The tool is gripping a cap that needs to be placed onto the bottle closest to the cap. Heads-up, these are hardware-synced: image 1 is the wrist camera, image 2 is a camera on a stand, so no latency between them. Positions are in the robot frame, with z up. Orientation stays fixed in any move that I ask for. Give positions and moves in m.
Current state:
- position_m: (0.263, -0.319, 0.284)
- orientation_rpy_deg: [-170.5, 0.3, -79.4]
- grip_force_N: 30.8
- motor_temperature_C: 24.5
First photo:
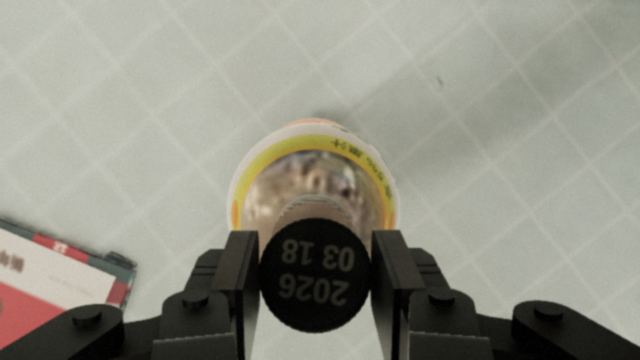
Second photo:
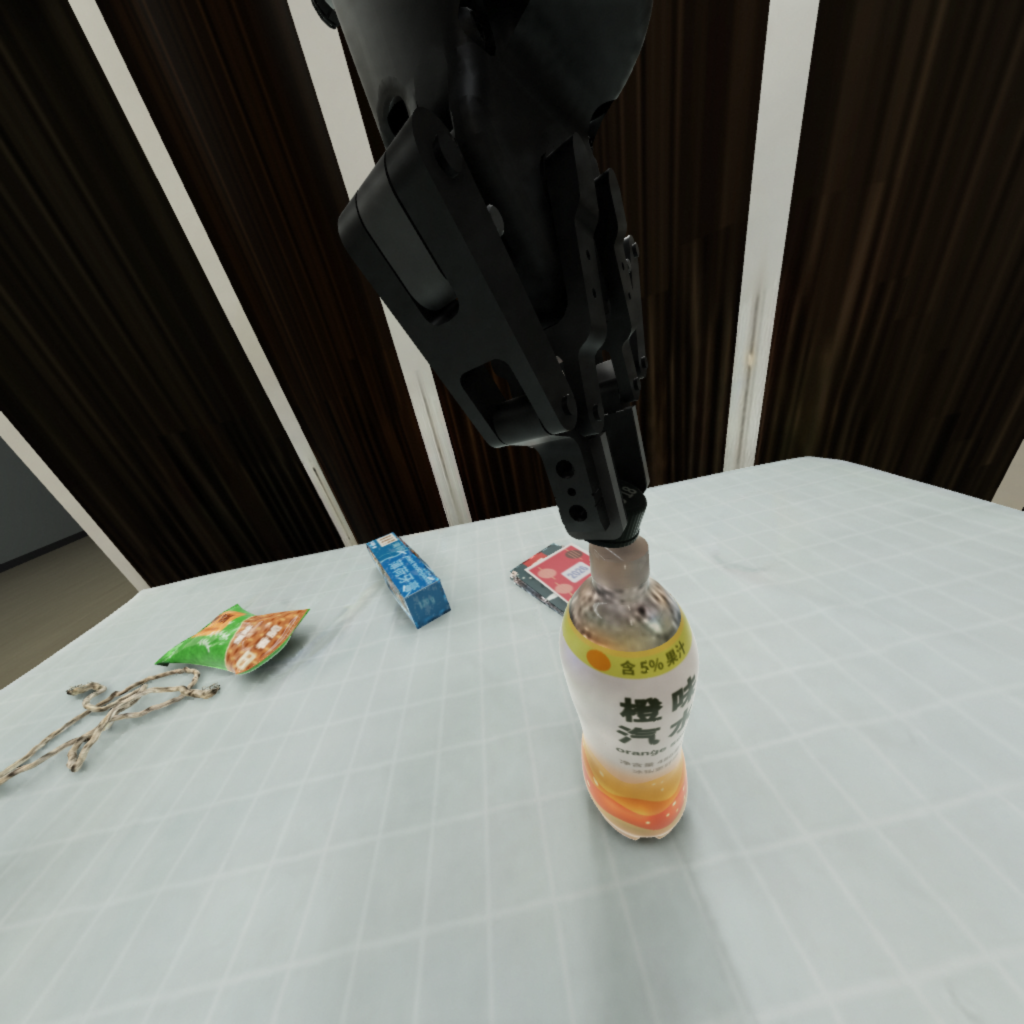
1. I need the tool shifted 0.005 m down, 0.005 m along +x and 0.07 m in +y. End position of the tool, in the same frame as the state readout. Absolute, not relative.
(0.268, -0.249, 0.279)
